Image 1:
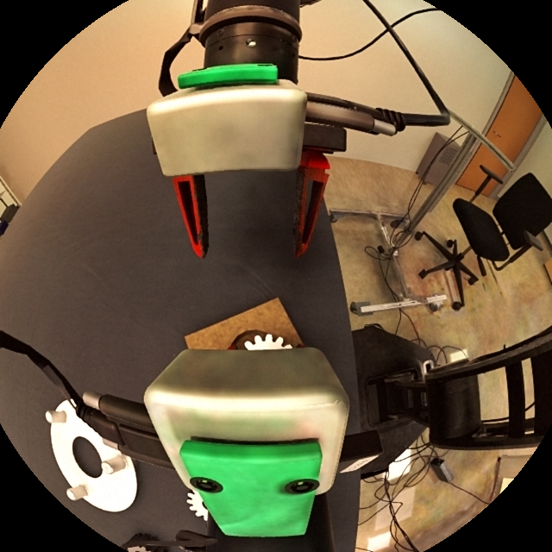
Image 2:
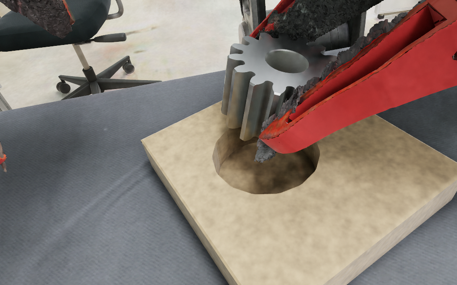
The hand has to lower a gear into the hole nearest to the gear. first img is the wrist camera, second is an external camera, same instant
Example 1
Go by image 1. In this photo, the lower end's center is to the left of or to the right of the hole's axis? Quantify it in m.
Right, 0.0113 m
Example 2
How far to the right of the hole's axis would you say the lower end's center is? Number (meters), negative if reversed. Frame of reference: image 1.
0.0113
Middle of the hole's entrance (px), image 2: (264, 151)
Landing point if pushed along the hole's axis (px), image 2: (273, 130)
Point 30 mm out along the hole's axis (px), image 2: (260, 90)
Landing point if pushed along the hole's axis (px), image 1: (267, 361)
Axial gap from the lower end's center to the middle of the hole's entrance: 0.0088 m
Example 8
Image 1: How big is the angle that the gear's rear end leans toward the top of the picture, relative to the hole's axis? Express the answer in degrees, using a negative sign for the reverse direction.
-12.9
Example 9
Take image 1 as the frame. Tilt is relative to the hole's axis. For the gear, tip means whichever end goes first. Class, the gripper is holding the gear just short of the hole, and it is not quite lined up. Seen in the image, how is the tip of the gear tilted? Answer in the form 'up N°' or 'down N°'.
up 12.9°
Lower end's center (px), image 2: (272, 114)
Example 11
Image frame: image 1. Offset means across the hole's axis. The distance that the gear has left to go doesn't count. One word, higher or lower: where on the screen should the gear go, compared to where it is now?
higher
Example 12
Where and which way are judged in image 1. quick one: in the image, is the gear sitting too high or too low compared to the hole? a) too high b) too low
b
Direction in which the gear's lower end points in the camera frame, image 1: [-0.01, 0.27, 0.96]
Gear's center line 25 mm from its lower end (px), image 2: (286, 61)
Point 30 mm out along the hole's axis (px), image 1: (252, 348)
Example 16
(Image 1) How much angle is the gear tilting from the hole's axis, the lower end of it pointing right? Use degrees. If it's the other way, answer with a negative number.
2.2
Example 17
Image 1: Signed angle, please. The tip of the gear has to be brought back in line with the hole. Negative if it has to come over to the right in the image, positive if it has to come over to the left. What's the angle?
2.2°
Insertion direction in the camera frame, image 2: [0.12, 0.71, 0.70]
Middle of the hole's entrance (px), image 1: (254, 353)
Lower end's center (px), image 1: (268, 359)
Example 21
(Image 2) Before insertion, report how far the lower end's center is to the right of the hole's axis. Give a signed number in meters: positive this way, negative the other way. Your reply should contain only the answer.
0.0039
